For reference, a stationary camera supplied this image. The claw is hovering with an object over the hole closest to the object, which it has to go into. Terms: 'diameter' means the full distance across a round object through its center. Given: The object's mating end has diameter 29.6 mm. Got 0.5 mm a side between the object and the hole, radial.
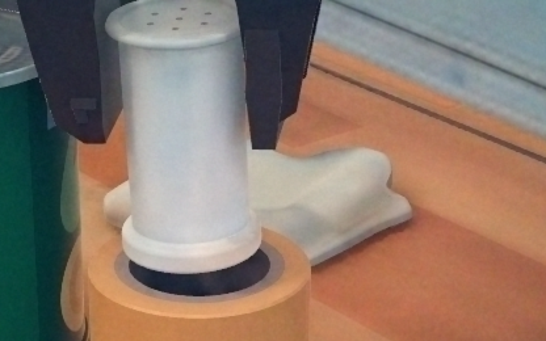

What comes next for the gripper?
Swing the object's upper end 3° right, pivoting on its leading end. Move the object 2 mm right and 2 mm away from the camera. Then slide it straight in.
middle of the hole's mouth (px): (199, 264)
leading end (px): (192, 244)
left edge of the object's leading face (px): (123, 248)
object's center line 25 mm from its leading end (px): (186, 135)
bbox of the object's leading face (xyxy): [123, 216, 261, 275]
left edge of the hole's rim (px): (128, 264)
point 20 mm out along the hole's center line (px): (198, 178)
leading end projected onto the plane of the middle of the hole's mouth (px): (192, 268)
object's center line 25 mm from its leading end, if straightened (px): (191, 135)
